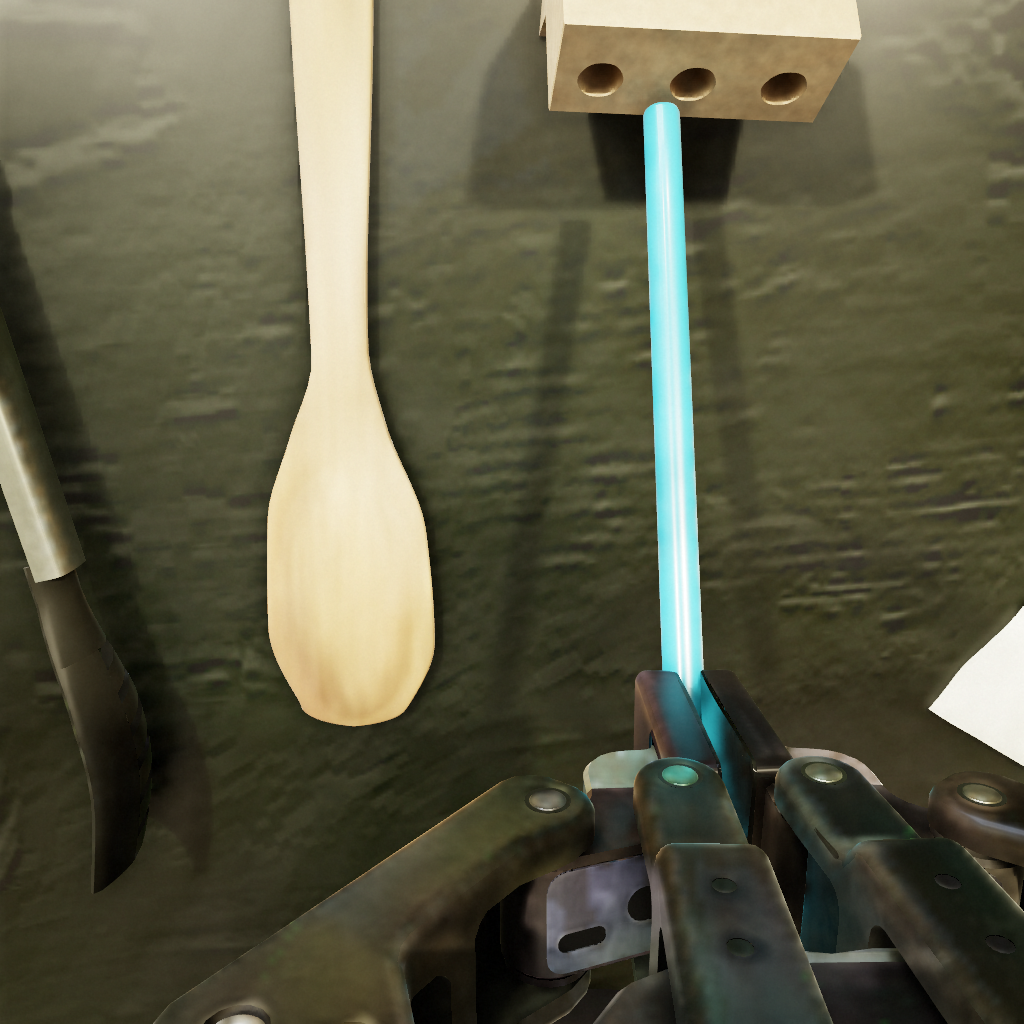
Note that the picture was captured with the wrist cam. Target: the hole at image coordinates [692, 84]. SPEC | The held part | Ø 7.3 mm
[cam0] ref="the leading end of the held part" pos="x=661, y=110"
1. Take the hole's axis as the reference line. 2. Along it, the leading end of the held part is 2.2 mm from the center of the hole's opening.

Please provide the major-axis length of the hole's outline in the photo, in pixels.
46 px
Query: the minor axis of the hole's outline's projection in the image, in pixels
32 px
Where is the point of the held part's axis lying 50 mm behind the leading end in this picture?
x=670, y=346
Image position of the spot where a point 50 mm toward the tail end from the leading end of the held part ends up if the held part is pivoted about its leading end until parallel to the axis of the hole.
x=677, y=334
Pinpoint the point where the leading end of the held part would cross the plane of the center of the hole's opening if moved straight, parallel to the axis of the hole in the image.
x=660, y=101
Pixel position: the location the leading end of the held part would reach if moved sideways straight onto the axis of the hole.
x=693, y=94
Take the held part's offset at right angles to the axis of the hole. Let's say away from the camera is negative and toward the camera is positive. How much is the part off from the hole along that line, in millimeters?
-3 mm
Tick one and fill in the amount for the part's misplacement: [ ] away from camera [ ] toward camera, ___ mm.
Away from camera, 3 mm
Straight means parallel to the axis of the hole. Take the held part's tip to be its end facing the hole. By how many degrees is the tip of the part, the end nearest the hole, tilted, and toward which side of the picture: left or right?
2° to the right
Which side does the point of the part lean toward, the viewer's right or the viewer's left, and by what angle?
The viewer's right, 2°
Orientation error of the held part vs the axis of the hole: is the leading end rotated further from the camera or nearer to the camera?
Nearer
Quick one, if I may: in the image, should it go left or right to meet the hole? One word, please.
right
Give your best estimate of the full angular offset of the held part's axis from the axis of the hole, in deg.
6 deg
